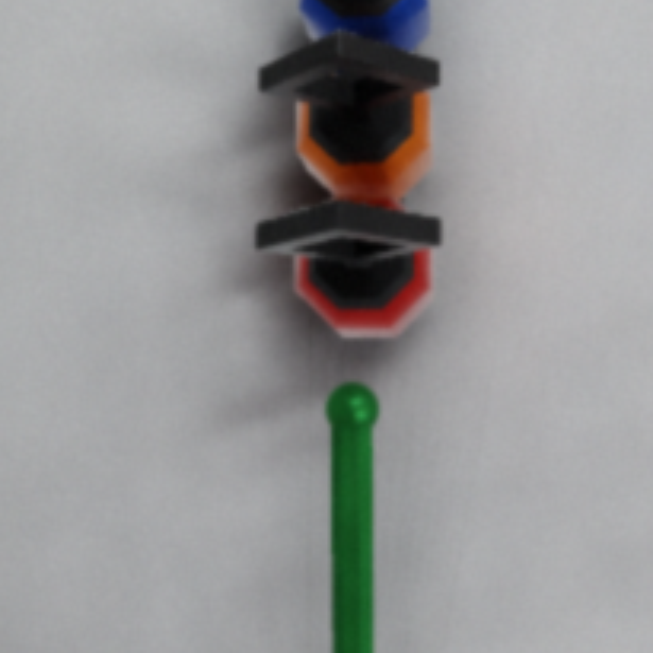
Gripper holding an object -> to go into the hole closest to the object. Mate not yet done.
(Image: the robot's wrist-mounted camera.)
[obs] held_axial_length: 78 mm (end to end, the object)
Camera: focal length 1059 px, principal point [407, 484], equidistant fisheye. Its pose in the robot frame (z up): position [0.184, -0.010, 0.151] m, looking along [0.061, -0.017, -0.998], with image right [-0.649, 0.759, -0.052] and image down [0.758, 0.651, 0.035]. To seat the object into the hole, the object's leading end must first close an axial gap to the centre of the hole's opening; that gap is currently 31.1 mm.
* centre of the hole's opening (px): [348, 88]
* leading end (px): [352, 381]
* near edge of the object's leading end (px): [352, 378]
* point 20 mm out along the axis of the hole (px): [348, 274]
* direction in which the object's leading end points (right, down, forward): [-0.01, -1.00, 0.02]
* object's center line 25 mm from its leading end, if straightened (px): [354, 636]
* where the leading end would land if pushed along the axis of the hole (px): [352, 78]
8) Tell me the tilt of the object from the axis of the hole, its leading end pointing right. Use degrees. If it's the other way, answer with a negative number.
0
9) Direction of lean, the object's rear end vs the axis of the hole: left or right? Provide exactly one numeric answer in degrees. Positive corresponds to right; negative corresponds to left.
0
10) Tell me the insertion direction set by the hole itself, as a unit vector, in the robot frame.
[-0.76, -0.66, 0.00]
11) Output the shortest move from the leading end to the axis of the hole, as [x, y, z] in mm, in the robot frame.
[0.5, -0.5, -3.0]
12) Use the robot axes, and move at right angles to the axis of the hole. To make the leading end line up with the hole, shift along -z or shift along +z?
-z
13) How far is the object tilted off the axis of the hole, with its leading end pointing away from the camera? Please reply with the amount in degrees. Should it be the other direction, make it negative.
3
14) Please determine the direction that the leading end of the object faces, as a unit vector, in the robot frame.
[-0.75, -0.66, -0.05]
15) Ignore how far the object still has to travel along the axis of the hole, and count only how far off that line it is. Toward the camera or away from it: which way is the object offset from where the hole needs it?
Toward
